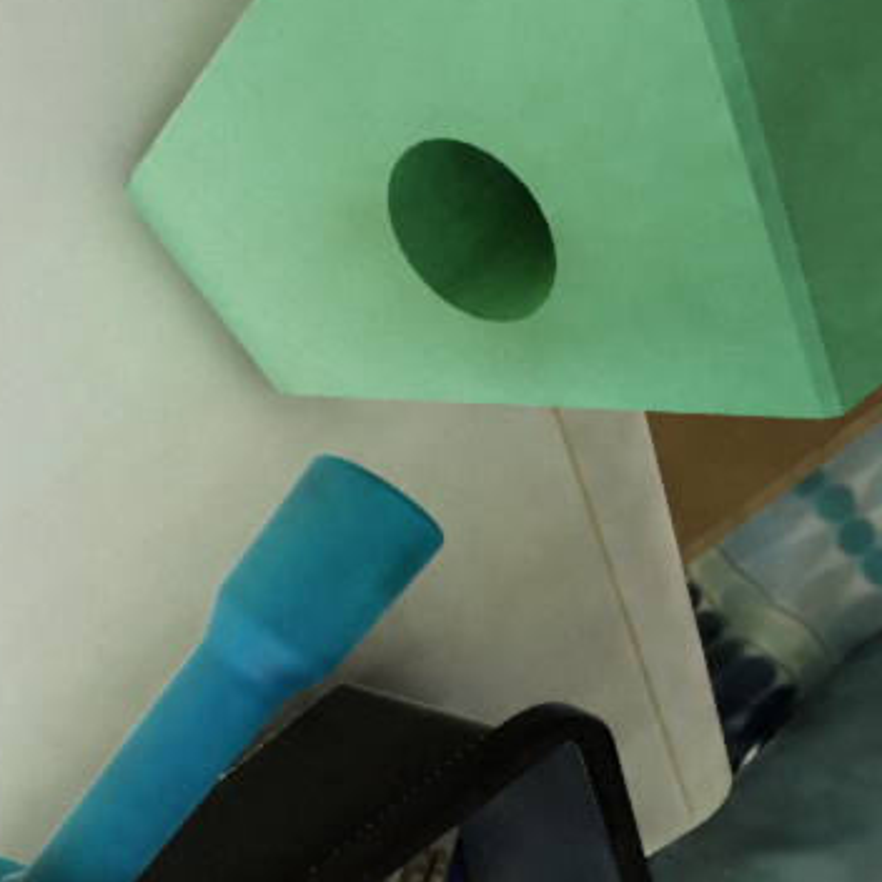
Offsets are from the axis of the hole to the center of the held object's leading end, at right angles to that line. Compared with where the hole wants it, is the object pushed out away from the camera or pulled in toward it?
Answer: Pulled in
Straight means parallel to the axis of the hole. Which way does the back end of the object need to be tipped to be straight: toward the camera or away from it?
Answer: The back end needs to be tipped toward the camera.
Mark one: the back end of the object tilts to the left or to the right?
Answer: right
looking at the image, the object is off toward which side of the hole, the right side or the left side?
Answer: the right side
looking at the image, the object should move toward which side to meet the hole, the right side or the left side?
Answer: the left side
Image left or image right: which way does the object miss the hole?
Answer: Image right
